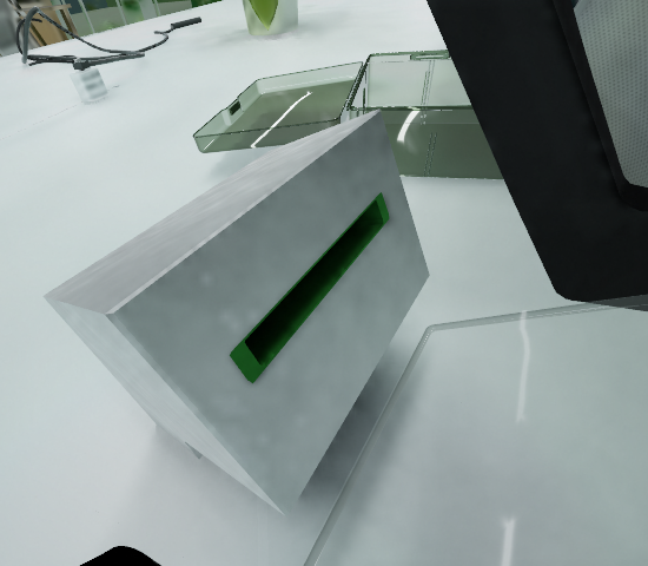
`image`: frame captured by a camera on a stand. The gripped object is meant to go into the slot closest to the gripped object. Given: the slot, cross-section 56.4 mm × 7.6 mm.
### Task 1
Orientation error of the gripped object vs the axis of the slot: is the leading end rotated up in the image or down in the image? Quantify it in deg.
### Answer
Down, 12°

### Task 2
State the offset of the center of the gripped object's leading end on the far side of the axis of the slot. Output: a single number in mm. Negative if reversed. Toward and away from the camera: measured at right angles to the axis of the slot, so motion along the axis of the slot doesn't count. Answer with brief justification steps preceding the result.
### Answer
Leading end at x=374, y=433, slot at x=329, y=269
Gap along the axis ≈ 22.5 mm
Pushed straight in, it lands at x=281, y=397
Its miss has a component of 26.5 px closer to the camera
Scale that way ≈ 3.01 px/mm
Offset = 26.5 / 3.01 = 8.8 mm
So: -8.8

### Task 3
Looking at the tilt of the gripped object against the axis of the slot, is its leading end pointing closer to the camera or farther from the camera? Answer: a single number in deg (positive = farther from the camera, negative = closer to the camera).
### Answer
14

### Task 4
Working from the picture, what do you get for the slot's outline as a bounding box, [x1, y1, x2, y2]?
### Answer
[244, 199, 384, 368]

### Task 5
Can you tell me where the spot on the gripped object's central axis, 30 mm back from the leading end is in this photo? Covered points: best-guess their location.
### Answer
x=612, y=477

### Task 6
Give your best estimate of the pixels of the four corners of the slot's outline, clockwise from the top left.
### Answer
x=376, y=199, x=384, y=223, x=262, y=368, x=244, y=341

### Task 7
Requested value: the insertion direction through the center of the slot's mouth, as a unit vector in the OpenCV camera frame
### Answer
[-0.71, -0.03, 0.70]

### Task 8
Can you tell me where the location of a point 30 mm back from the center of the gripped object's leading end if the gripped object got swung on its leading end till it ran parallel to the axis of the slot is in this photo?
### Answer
x=631, y=532

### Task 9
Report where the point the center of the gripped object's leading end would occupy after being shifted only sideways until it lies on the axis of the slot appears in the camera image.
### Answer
x=419, y=269
